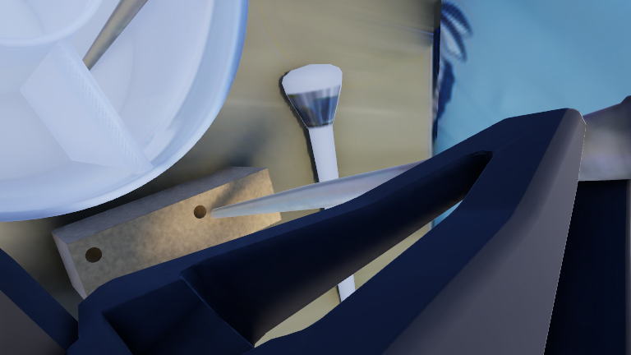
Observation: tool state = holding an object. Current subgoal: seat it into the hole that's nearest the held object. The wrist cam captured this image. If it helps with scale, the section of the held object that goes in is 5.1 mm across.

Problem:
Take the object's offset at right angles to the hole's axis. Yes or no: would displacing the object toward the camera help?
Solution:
Yes

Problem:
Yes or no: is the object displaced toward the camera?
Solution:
No

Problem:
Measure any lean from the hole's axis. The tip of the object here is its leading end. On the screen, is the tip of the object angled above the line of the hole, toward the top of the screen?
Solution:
No

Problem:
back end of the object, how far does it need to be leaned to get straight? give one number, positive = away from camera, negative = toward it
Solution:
+3.7°

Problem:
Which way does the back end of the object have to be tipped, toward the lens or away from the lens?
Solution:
Away from the lens

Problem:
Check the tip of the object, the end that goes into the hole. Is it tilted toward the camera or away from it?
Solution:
Away from it
